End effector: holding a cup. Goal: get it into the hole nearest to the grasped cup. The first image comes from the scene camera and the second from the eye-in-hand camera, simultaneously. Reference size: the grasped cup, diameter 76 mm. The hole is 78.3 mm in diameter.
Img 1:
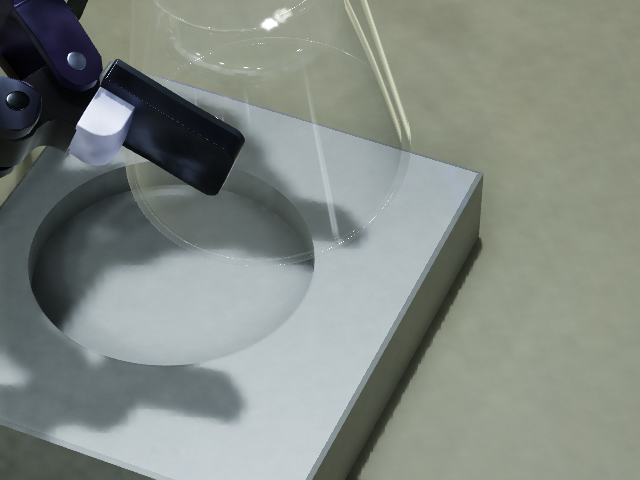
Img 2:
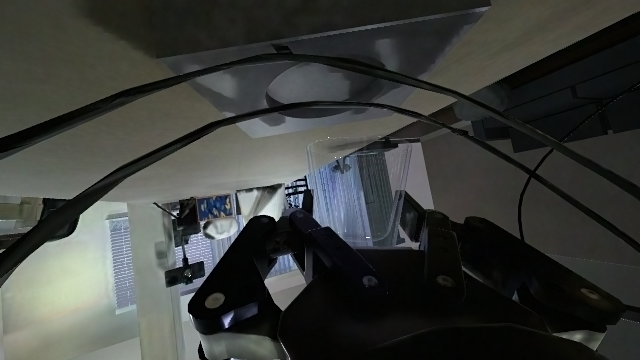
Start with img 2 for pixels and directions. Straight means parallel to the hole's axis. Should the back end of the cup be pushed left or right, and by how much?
Right, 11°

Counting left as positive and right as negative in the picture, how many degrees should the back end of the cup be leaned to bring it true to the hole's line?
-11°

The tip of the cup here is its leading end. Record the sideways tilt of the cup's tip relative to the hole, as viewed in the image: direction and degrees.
Right, 11°

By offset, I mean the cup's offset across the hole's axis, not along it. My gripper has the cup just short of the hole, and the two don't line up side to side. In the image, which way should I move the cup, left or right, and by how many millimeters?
Left, 14 mm

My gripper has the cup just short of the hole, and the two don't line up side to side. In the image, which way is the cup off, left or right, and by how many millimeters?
Right, 14 mm

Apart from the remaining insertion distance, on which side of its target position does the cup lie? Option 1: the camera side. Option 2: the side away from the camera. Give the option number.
2
